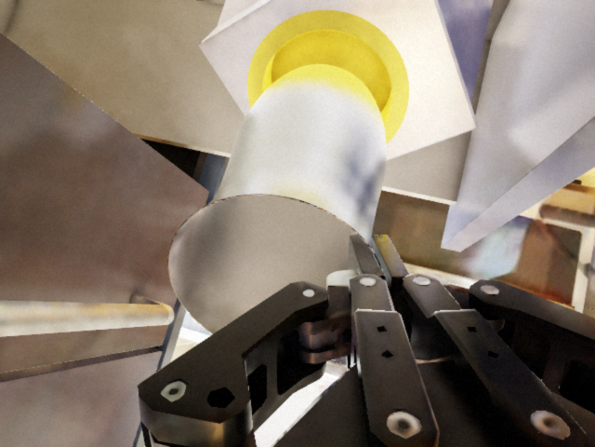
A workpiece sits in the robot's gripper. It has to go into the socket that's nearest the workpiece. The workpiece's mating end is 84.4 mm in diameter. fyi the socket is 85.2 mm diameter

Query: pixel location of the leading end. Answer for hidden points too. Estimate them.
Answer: (319,124)
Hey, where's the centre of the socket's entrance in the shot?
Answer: (325,98)
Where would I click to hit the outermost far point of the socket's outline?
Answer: (310,151)
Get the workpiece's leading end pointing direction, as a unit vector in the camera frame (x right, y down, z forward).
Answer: [0.15, -0.57, 0.81]
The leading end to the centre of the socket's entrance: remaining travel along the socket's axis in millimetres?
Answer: 6 mm
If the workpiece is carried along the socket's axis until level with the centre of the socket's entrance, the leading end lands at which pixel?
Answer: (321,119)
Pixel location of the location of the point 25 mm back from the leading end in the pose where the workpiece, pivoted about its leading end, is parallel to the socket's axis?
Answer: (314,143)
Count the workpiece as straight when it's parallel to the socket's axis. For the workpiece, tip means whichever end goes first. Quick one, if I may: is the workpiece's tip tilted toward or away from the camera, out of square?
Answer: Away
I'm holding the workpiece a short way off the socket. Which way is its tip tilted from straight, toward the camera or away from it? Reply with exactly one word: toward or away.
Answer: away
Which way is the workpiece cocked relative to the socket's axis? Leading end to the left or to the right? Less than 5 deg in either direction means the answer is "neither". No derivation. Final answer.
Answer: neither
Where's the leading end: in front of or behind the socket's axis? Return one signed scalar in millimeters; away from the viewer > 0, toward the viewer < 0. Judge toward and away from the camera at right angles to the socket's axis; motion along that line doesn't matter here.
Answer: 16
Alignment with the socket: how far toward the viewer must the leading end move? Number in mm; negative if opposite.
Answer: 16
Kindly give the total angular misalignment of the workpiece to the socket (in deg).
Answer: 6
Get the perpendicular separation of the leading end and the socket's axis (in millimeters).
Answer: 16
